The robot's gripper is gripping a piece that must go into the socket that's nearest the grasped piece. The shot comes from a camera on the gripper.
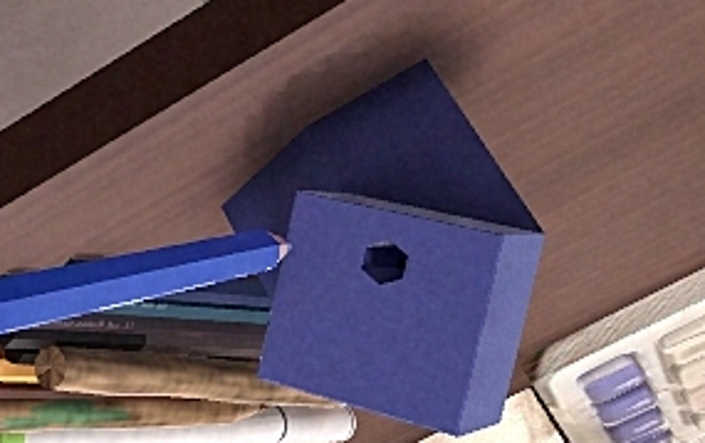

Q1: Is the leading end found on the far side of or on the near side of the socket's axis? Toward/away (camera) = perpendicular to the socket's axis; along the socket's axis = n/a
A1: far side

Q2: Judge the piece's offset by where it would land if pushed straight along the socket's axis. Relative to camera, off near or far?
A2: Far

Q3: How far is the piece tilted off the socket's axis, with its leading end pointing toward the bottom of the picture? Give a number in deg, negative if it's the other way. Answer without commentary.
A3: -4.3

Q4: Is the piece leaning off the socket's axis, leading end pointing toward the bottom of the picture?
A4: no

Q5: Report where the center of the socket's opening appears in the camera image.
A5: (384, 262)

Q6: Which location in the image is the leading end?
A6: (288, 244)

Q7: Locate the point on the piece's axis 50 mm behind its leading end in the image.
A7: (152, 273)

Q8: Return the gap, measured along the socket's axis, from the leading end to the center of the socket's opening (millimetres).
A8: 31.4 mm

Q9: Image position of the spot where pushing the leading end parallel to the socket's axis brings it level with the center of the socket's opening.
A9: (355, 243)

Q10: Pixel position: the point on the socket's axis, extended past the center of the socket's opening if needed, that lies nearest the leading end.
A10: (319, 265)

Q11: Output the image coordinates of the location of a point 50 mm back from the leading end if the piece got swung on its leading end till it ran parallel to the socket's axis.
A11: (153, 247)

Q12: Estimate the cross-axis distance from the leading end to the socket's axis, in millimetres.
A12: 6.3 mm
